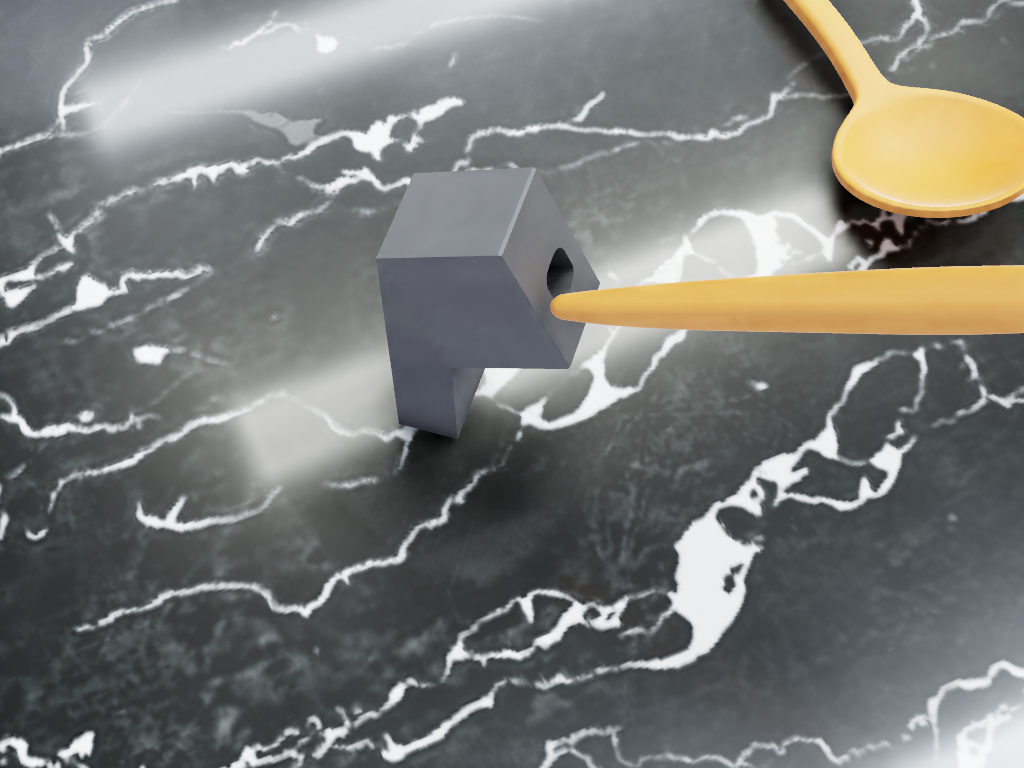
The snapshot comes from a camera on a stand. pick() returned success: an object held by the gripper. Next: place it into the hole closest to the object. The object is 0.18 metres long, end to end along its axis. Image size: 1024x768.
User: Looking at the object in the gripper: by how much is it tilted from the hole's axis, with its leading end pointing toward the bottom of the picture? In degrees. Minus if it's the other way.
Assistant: 1
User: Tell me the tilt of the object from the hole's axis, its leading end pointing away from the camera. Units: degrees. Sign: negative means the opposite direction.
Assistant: 8
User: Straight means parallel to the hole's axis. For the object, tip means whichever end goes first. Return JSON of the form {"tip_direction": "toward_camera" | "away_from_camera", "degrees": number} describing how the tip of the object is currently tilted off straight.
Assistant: {"tip_direction": "away_from_camera", "degrees": 8}
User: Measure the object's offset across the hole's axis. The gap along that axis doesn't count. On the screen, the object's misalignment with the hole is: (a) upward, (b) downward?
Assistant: (b) downward
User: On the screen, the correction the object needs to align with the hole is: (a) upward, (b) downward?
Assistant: (a) upward
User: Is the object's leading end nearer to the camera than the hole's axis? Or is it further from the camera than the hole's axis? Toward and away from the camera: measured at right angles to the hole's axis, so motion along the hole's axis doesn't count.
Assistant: Nearer
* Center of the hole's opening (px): (560, 277)
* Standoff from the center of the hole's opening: 2.1 mm
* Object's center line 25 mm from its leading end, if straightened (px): (684, 305)
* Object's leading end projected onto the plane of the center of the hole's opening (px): (541, 307)
